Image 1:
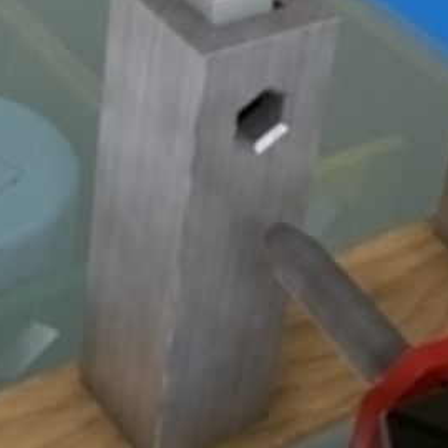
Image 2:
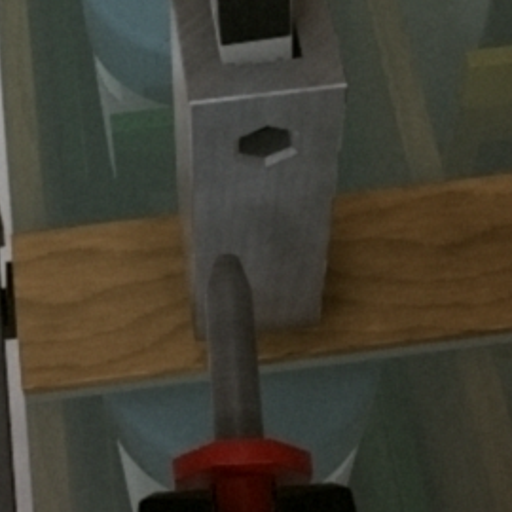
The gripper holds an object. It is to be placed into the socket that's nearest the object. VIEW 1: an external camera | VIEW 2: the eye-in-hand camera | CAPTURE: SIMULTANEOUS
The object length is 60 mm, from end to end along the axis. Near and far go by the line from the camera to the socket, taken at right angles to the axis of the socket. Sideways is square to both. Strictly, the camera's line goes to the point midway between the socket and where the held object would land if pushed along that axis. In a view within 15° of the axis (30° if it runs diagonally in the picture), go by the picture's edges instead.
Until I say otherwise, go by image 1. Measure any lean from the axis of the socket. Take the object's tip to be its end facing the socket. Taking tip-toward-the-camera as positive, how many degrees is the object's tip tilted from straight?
-2 degrees

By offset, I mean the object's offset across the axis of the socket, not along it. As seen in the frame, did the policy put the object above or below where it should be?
Below

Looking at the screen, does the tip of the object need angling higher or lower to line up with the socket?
Lower

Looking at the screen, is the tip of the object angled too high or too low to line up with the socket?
Too high

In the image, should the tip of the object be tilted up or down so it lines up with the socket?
down

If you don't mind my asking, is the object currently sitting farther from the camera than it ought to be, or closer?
closer
